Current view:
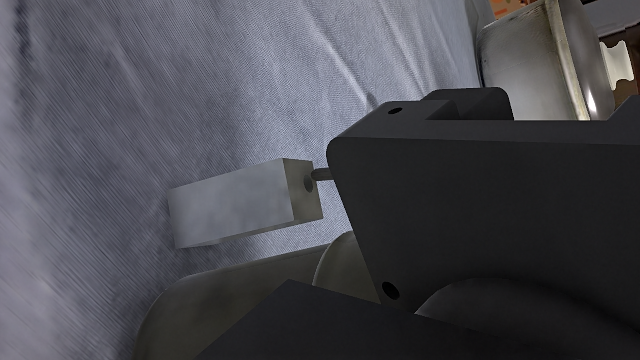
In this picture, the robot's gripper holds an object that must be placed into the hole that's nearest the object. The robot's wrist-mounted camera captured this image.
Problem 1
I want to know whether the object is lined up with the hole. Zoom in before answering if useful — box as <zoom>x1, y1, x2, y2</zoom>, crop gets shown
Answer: <zoom>250, 150, 350, 250</zoom>
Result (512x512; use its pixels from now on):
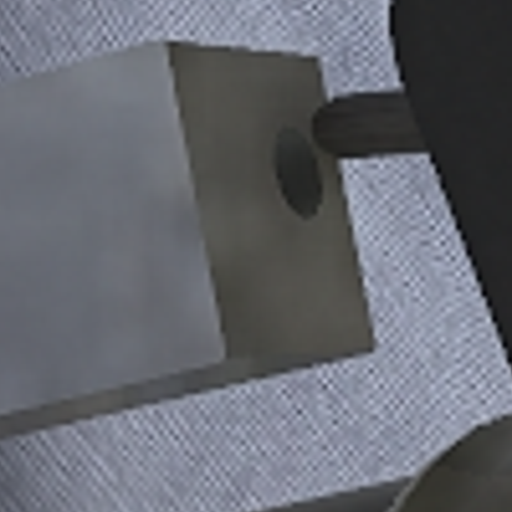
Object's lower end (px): (324, 129)
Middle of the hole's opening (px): (298, 172)
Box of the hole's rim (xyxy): [273, 125, 322, 218]
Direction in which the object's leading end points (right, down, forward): [-0.82, 0.07, 0.57]
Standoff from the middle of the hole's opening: 1 mm
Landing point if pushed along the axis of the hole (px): (311, 132)
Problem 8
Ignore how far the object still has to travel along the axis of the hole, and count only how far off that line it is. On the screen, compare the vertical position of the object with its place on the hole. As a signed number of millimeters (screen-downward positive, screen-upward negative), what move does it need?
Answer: +2 mm
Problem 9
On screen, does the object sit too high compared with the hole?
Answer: Yes
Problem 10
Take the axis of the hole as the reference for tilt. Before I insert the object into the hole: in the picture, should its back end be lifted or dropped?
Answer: Lifted
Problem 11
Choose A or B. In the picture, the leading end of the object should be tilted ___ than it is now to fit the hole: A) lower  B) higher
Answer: A
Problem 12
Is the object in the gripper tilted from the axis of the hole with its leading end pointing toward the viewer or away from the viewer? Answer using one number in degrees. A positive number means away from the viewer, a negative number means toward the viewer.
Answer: +9
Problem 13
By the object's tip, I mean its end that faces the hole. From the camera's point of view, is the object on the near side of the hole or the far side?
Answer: The far side.
